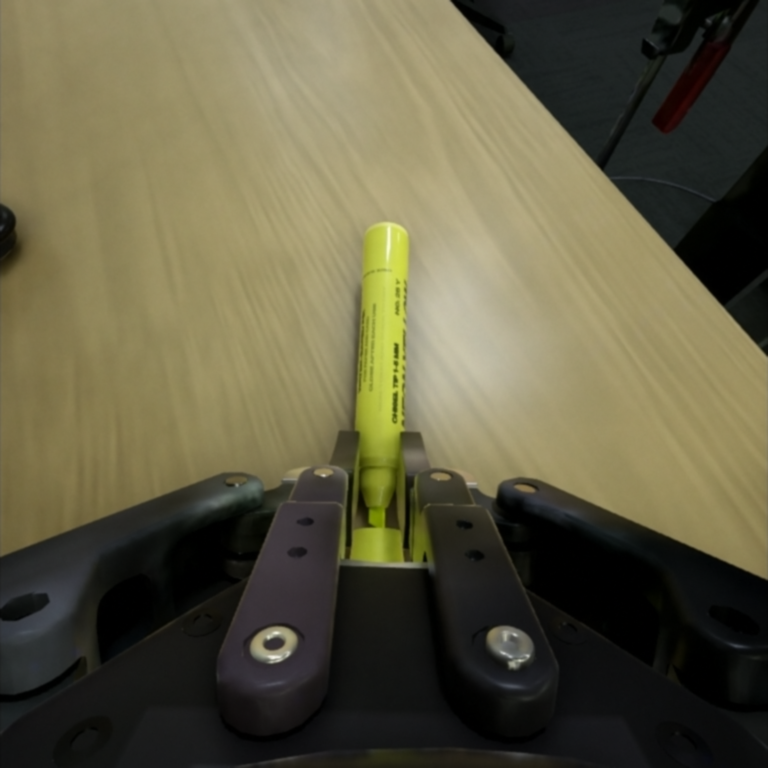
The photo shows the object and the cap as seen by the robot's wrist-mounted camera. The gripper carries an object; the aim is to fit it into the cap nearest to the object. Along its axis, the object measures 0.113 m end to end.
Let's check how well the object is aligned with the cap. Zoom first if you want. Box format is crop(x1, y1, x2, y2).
crop(330, 420, 470, 560)
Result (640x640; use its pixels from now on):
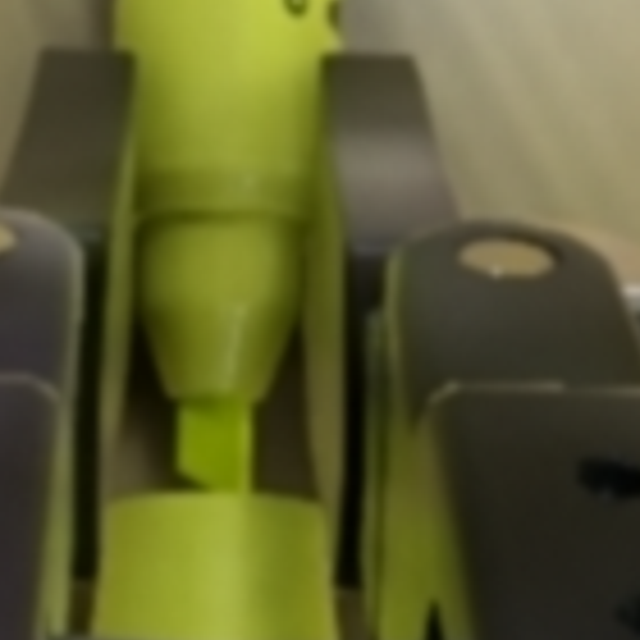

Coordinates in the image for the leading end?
[225, 509]

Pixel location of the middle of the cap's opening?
[215, 510]

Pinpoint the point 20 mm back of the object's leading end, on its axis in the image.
[234, 219]

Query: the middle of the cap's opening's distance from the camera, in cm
14.7 cm

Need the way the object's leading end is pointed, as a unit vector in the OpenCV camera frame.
[-0.03, 0.94, -0.33]

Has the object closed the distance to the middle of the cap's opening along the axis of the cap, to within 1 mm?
Yes

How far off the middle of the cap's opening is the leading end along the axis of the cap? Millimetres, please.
1 mm

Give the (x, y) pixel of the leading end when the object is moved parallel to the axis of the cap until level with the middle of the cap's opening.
[225, 521]

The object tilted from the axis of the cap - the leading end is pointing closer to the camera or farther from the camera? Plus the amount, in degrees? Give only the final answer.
7.2° farther

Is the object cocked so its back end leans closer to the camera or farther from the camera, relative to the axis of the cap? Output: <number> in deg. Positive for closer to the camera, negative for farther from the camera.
7.2

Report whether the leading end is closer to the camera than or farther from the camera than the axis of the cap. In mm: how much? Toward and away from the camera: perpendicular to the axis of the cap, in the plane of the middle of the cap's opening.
4 mm farther

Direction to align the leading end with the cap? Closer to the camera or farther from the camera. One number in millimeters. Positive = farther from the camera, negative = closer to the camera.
-4
